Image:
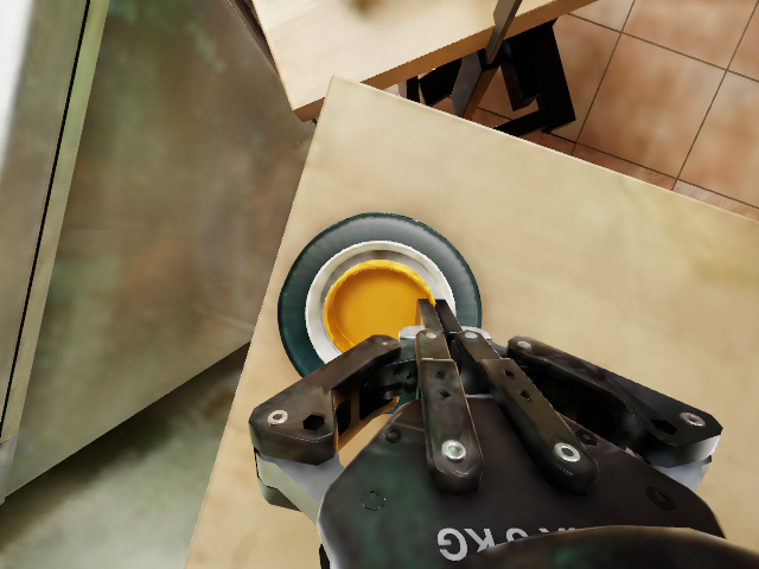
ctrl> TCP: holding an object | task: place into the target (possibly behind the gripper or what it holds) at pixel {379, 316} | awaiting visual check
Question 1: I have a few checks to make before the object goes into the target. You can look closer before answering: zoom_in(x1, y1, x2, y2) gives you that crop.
zoom_in(180, 120, 530, 470)
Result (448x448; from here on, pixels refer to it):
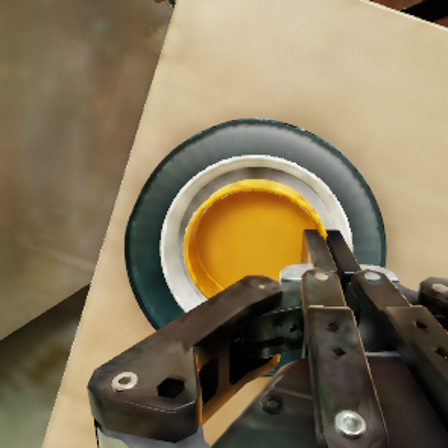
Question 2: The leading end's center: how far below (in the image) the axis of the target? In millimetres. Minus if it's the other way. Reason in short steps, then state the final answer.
Leading end at (257, 243), target at (254, 252)
Gap along the axis ≈ 23.0 mm
Pushed straight in, it lands at (259, 234)
Its miss has a component of 17.9 px up in the image
Scale that way ≈ 2.0 px/mm
Offset = 17.9 / 2.0 = 9.0 mm
So: -9.0
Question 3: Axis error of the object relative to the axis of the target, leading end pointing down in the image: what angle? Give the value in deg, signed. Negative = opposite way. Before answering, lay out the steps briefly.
Leading end at (257, 243)
10 mm back along its center line: (255, 253)
If it were straight, that would be at (256, 248)
The difference has a component of 5.2 px down in the image
At about 2.4 px/mm, that's 5.2 / 2.4 = 2.2 mm
Its back end leans asin(2.2 / 10) = 13° that way, so its leading end points up in the image
So: -13
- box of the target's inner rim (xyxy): [164, 161, 345, 338]
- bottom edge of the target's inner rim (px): (254, 339)
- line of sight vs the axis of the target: 13 deg
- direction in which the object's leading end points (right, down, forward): [0.08, -0.33, 0.94]
